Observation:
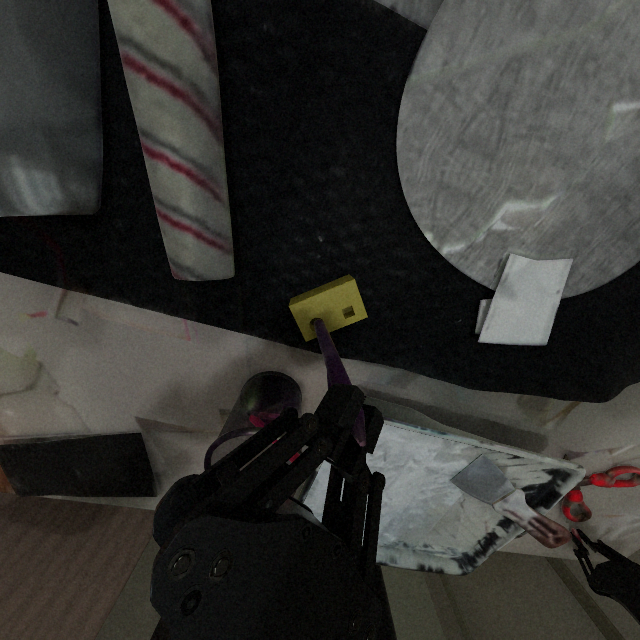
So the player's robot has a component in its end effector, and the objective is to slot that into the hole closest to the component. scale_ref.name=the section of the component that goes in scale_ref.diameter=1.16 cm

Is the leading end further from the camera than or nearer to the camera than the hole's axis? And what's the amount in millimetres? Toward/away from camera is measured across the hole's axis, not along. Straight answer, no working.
Nearer, 2.1 mm

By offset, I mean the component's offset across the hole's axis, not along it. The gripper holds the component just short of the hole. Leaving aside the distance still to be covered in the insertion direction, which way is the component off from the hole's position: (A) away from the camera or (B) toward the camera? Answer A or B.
B

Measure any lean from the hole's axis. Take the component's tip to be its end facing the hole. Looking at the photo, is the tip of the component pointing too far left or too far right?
It's pointing too far left.

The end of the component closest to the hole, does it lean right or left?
It leans left.
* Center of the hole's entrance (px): (317, 324)
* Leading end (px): (318, 323)
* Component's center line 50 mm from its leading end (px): (326, 345)
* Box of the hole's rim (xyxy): [309, 317, 324, 332]
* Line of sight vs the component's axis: 22°
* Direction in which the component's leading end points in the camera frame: [-0.12, -0.34, 0.93]

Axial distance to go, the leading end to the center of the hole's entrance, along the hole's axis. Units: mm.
Unclear at this size: roughly 0 to 5 mm. A closer look would help.
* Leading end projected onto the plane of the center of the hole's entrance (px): (318, 322)
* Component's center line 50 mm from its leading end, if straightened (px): (321, 345)
